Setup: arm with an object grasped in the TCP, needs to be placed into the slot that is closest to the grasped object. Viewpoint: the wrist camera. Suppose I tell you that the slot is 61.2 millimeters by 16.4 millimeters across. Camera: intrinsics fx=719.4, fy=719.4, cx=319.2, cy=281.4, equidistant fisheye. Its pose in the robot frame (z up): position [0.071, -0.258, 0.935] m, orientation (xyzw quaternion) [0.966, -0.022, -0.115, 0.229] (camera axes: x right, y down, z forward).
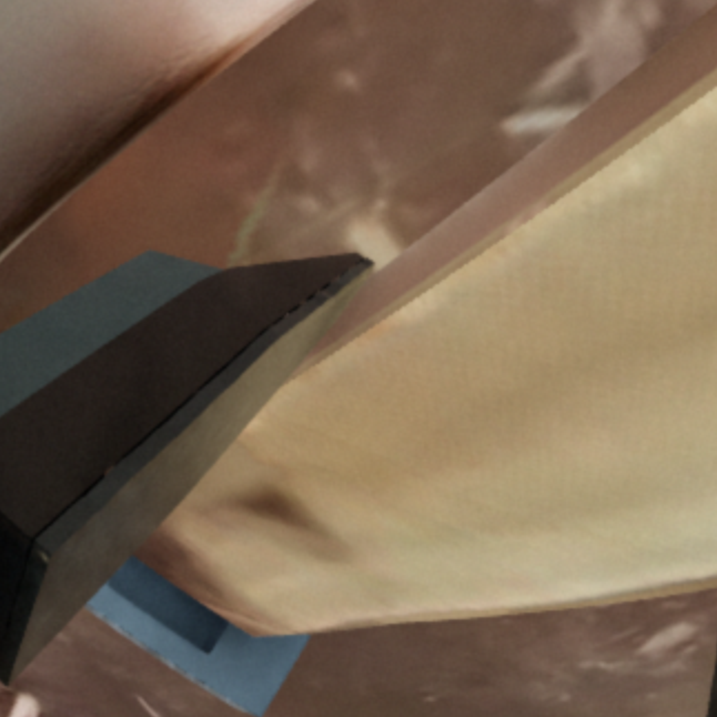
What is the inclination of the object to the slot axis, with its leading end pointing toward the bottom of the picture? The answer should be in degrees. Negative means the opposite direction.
1

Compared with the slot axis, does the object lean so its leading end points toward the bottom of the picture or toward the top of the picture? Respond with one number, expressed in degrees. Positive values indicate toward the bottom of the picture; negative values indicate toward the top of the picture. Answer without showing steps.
1

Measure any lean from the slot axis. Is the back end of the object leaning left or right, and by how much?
Right, 4°

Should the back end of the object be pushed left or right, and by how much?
Left, 4°

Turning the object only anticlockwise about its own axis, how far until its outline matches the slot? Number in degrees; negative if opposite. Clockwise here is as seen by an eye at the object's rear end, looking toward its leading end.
-1

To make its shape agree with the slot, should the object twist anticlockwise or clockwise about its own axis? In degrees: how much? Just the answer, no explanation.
1 degree clockwise

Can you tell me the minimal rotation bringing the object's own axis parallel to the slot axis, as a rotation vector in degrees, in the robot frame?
[1, -3, 2]

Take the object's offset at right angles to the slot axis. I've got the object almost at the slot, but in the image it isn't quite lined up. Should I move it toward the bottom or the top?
bottom
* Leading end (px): (185, 565)
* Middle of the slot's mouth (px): (139, 576)
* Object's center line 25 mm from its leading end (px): (213, 559)
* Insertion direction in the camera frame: [-0.41, 0.42, 0.81]

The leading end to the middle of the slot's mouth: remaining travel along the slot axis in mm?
Unclear when looking along the axis: roughly 0 to 23 mm. A side view would help.
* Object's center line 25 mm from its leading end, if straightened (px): (207, 560)
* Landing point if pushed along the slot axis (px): (180, 566)
